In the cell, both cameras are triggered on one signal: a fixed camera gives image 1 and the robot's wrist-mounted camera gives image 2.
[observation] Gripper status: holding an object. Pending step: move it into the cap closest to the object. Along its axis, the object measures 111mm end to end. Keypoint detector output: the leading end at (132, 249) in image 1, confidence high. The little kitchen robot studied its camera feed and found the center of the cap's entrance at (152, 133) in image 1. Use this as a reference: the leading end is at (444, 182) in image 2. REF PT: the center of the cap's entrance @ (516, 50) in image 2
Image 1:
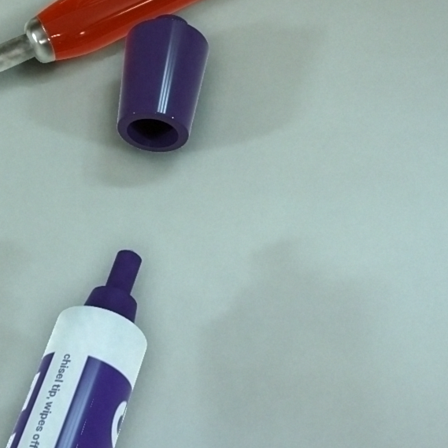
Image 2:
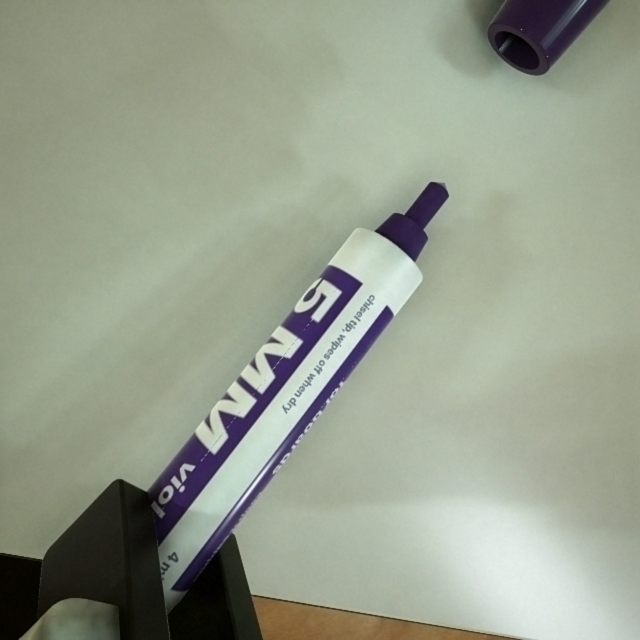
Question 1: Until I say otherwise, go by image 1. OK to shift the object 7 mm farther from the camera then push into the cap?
No. Tilt the object's back end 8° right and 9° farther from the camera, pivoting on its leading end. Then make that move, and push it straight in.
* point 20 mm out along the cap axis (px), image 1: (138, 215)
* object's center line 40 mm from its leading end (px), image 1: (65, 434)
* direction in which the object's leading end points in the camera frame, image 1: [0.29, -0.78, 0.56]
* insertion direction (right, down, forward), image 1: [0.15, -0.89, 0.42]
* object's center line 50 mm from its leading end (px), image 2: (294, 376)
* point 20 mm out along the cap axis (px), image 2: (456, 129)
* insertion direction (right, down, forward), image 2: [0.60, -0.79, -0.11]
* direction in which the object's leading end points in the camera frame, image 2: [0.61, -0.78, 0.11]
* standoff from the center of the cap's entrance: 31 mm
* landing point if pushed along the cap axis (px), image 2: (543, 54)
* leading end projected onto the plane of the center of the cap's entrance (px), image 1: (155, 114)
